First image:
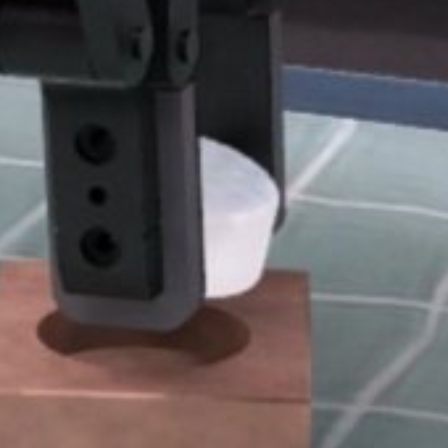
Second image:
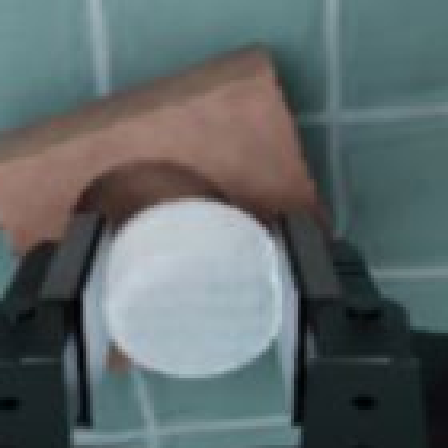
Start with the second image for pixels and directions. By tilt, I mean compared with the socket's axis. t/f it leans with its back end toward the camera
false
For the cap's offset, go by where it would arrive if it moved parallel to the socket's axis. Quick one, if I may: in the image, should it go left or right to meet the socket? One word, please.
left
